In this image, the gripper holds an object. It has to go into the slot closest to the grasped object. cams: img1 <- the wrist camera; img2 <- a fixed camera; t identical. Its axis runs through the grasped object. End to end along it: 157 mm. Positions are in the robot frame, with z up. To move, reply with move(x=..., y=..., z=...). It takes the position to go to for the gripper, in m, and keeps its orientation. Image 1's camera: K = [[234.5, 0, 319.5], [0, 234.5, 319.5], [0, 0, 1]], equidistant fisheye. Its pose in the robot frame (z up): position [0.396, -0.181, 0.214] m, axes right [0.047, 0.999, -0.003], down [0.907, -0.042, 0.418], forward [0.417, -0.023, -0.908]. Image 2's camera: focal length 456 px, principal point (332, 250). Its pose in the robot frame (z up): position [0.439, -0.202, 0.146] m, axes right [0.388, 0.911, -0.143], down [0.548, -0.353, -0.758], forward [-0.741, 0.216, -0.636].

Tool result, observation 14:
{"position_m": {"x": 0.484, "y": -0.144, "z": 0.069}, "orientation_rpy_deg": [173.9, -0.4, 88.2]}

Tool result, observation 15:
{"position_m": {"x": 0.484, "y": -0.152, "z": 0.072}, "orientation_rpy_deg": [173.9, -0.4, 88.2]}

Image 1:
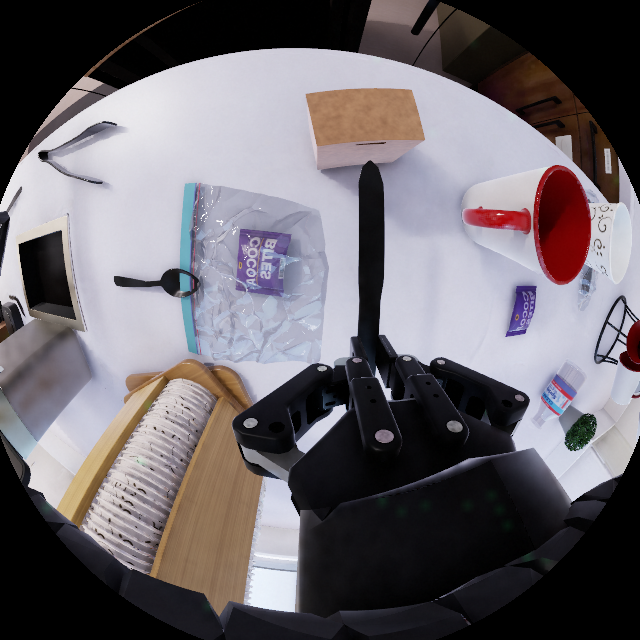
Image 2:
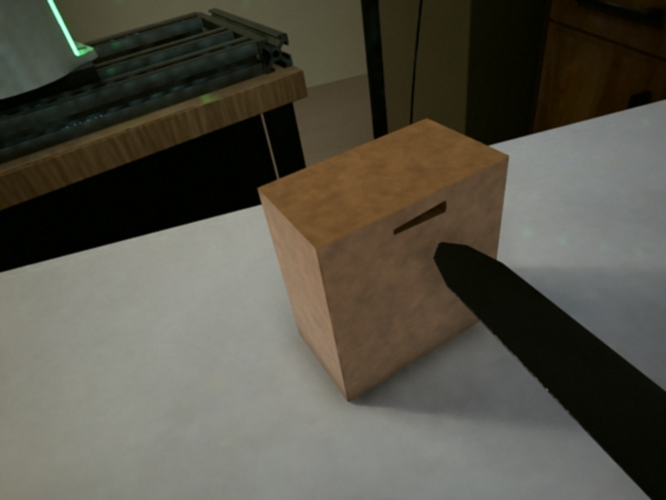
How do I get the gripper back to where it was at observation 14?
move(x=0.484, y=-0.144, z=0.069)
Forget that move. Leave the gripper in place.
move(x=0.484, y=-0.152, z=0.072)
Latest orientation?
[173.9, -0.4, 88.2]
